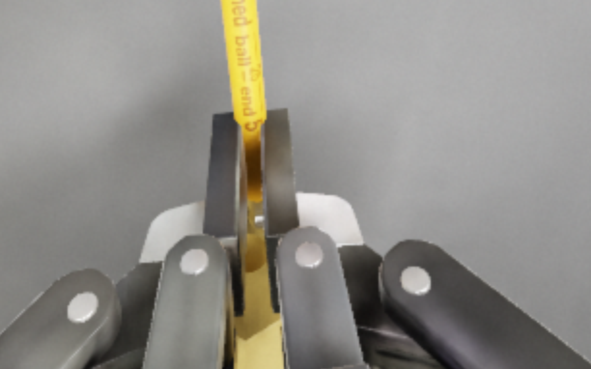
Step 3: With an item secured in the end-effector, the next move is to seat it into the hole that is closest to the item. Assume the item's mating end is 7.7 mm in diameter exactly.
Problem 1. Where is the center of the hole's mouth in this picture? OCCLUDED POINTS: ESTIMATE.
[246, 252]
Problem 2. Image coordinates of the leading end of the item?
[261, 221]
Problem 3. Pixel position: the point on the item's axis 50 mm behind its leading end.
[244, 66]
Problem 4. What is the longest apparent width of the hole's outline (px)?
44 px
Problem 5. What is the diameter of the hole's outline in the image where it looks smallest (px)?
39 px
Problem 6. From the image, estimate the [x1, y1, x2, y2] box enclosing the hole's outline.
[224, 233, 268, 273]
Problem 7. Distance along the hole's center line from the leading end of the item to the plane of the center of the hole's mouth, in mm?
1.2 mm
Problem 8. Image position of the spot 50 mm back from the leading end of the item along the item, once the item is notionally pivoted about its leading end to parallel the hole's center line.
[260, 62]
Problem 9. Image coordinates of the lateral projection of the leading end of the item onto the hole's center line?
[246, 249]
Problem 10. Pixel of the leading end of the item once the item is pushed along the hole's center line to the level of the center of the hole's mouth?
[261, 225]
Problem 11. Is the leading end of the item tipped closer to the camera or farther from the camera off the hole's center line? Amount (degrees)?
farther, 2°
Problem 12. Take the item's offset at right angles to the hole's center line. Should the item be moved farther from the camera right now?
No
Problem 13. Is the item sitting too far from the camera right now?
Yes
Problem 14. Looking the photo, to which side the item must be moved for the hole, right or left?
Left
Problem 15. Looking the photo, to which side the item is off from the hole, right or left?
Right
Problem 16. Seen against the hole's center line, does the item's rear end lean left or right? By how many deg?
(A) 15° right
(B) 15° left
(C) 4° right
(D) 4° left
D
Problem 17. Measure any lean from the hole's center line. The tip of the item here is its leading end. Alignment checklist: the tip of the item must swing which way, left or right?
left
